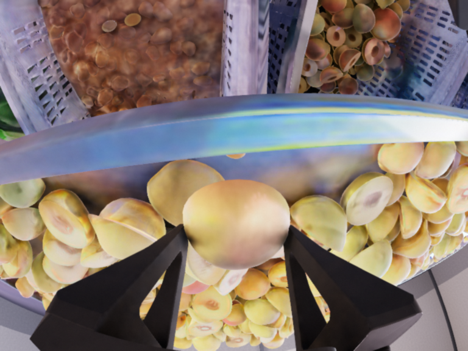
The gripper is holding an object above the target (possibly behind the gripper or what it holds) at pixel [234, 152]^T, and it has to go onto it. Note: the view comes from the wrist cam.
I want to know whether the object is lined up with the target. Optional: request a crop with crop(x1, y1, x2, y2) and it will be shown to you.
crop(160, 100, 330, 270)
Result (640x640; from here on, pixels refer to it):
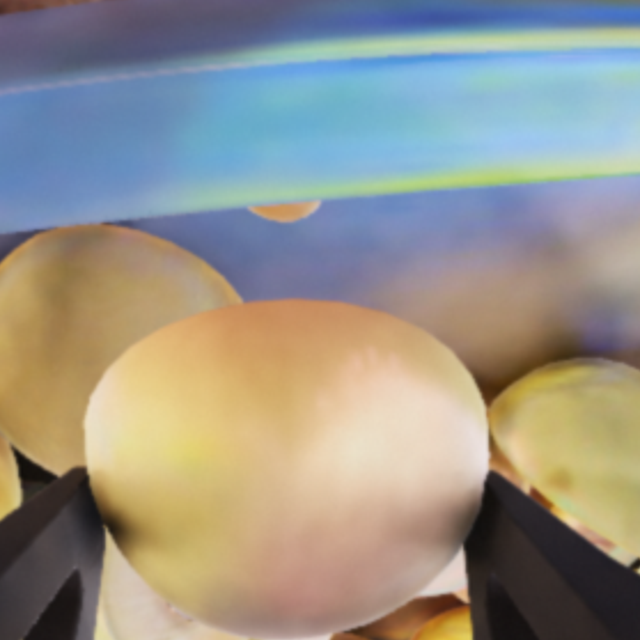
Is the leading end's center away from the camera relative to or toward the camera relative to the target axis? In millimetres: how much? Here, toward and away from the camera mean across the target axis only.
toward, 0.8 mm
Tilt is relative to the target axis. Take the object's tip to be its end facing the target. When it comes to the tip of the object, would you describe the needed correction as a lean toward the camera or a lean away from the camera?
Toward
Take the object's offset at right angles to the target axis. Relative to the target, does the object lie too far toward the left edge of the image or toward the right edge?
It lies too far toward the left edge.
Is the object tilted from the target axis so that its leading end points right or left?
right
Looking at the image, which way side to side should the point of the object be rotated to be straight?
Left
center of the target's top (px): (280, 197)
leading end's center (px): (288, 449)
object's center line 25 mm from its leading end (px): (289, 609)
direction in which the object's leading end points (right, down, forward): [0.01, -0.64, 0.77]
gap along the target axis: 53.3 mm
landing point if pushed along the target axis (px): (250, 199)
